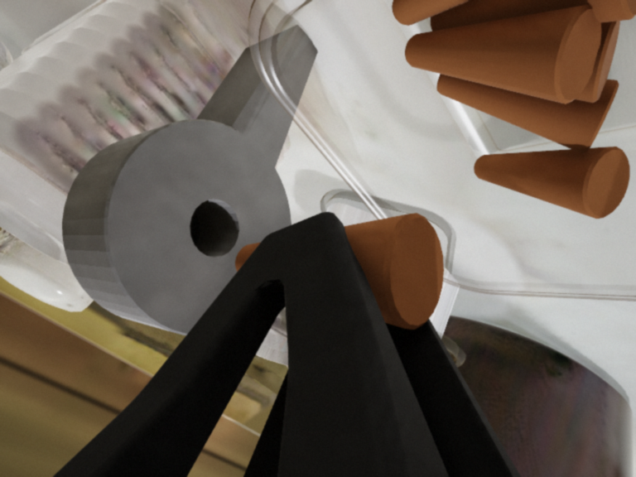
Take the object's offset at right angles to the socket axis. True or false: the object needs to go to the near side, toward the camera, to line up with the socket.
False
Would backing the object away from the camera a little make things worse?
No
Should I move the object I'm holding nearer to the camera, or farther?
I should move it farther.
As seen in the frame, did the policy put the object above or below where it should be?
Below
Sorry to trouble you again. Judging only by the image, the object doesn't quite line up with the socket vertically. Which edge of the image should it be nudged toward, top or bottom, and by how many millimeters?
Top, 8 mm
